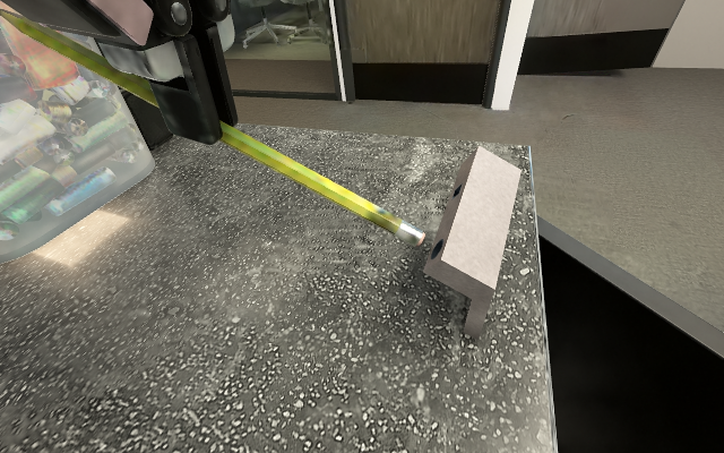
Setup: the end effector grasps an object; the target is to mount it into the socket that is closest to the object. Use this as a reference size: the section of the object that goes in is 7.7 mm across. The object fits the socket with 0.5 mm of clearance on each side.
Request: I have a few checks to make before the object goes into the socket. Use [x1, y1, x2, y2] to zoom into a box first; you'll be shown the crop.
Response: [370, 150, 500, 280]
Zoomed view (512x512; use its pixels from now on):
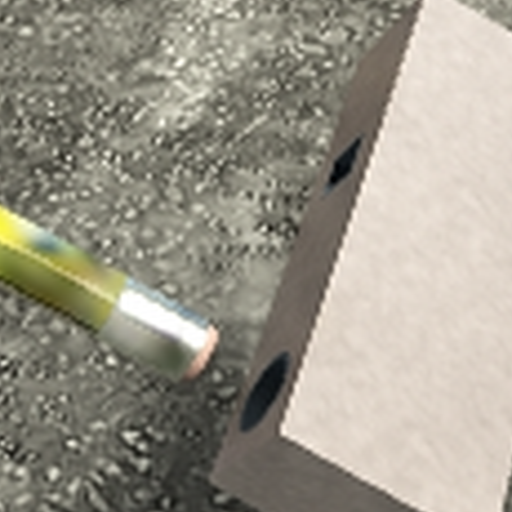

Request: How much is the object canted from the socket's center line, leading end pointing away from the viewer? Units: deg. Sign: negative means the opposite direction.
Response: -1

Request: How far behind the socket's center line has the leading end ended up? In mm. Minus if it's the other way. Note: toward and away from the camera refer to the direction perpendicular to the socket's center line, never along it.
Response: -2.9

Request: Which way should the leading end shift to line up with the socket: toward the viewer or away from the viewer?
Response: away

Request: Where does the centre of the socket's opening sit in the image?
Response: (264, 392)

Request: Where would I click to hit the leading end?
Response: (205, 354)

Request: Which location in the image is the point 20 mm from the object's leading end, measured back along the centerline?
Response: (40, 265)

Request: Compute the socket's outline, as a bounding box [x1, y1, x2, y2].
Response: [242, 356, 286, 427]

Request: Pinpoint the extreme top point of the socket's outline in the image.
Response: (284, 357)

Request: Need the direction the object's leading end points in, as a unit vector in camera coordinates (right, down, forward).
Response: [0.88, 0.48, 0.04]

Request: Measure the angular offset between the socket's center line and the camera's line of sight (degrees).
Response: 74°

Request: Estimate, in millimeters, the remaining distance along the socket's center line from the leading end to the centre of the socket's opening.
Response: 8.4 mm

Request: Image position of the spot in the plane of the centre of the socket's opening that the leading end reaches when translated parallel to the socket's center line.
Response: (273, 392)

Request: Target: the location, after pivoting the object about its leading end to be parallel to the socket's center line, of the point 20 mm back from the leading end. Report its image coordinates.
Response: (41, 264)
